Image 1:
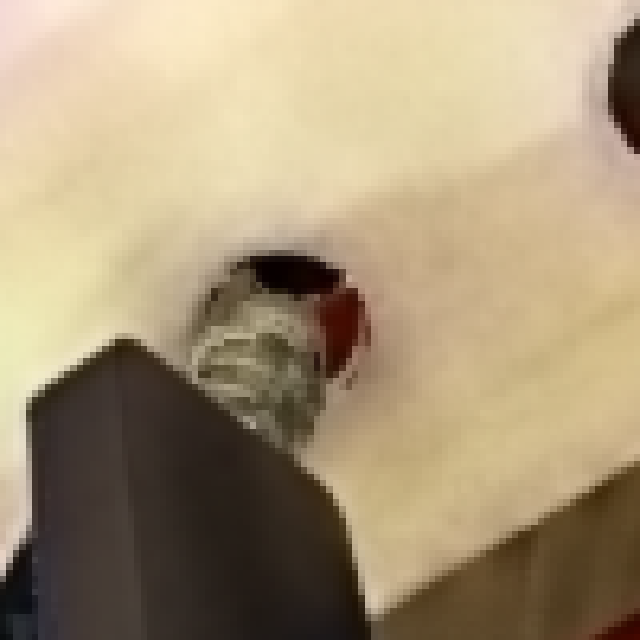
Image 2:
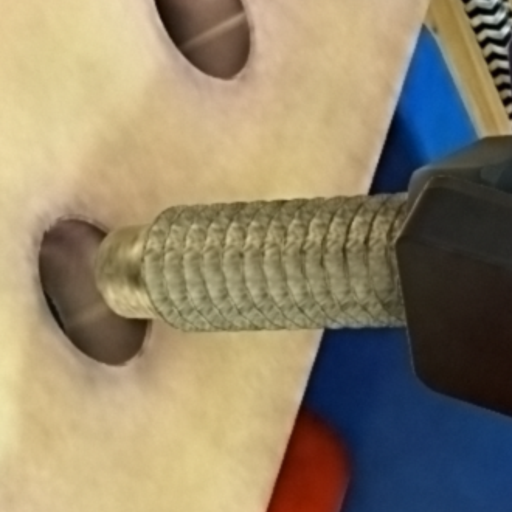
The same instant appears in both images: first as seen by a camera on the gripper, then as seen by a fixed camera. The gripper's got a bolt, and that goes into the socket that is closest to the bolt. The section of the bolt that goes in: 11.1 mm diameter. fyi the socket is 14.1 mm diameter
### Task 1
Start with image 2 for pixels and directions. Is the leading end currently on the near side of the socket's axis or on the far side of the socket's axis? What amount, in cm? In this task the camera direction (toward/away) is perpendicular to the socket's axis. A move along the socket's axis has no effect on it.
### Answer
Near side, 0.06 cm
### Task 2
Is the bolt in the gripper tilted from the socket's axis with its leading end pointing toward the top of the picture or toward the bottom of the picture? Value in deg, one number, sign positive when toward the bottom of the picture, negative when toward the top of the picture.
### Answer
-16
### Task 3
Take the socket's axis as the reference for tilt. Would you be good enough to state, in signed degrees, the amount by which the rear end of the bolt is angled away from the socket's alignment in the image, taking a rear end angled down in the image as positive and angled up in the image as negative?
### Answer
+16°
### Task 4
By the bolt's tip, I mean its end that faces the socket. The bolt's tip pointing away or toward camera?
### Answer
away
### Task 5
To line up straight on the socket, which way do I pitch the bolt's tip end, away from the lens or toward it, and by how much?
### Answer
Toward the lens, 11°
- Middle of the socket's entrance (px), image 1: [285, 333]
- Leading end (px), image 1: [278, 334]
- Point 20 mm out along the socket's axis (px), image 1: [285, 358]
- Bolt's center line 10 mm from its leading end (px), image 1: [256, 381]
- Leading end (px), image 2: [123, 271]
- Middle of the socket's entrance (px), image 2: [95, 290]
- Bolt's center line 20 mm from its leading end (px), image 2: [283, 264]
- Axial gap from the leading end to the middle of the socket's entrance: 0.42 cm
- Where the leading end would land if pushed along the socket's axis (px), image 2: [90, 288]
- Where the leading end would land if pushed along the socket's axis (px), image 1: [278, 330]
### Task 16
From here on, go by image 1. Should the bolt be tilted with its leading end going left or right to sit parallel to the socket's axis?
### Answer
Left
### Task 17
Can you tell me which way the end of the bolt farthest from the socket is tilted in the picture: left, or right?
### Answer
Left
